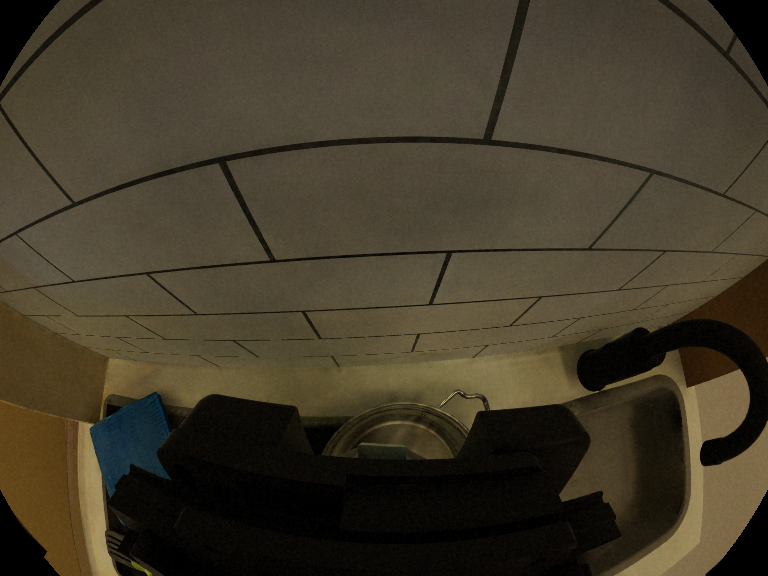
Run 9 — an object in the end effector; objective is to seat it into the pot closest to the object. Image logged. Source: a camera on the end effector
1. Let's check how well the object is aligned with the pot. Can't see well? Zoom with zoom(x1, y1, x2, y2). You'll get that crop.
zoom(190, 246, 520, 576)
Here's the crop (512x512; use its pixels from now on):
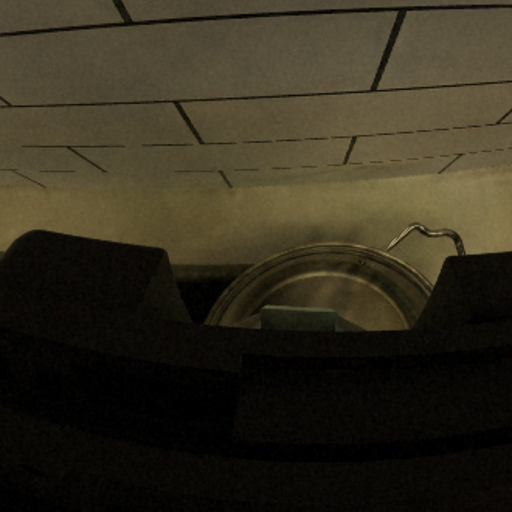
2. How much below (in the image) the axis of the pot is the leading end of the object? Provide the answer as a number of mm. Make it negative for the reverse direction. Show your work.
Leading end at (297, 338), pot at (330, 369)
Gap along the axis ≈ 7.4 mm
Pushed straight in, it lands at (297, 335)
Its miss has a component of 34.1 px toward the top of the picture
Scale that way ≈ 2.52 px/mm
Offset = 34.1 / 2.52 = 13.5 mm
Answer: -13.5
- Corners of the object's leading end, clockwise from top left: (265, 304), (332, 307), (330, 370), (261, 367)
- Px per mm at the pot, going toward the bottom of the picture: 2.5
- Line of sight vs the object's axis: 7 deg
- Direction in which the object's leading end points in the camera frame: [-0.01, 0.45, 0.90]
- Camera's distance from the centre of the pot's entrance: 18.3 cm
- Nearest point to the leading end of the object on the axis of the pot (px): (332, 373)
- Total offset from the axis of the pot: 18.3 mm
